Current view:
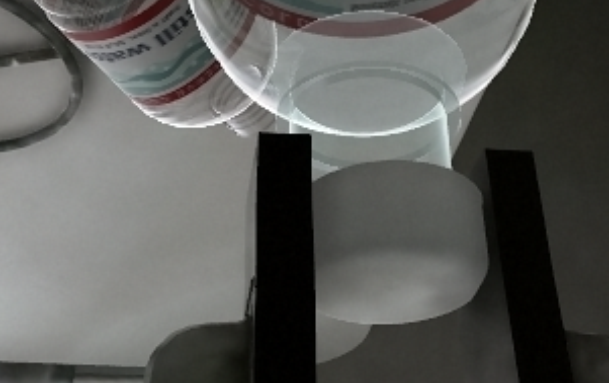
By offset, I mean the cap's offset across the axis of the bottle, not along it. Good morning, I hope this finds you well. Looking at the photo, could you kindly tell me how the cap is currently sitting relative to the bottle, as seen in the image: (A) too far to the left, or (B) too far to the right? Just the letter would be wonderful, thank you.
B
